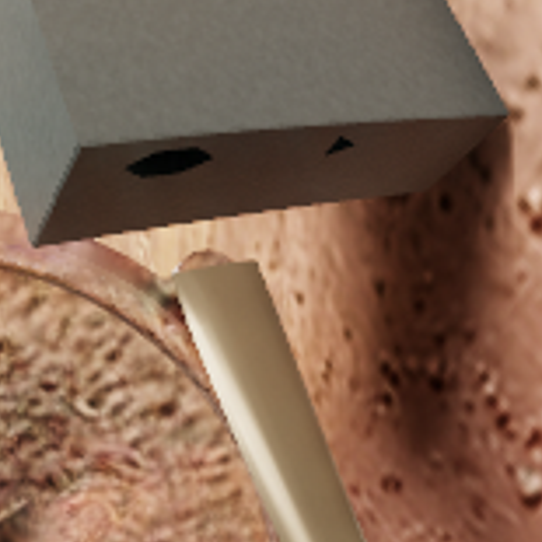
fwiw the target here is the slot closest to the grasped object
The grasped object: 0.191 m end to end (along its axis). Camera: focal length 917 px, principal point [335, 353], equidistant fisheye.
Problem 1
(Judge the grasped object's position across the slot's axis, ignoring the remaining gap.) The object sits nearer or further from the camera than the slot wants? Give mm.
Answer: Further, 3.0 mm.

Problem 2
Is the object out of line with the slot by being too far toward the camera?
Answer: No

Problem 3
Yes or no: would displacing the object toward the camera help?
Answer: Yes
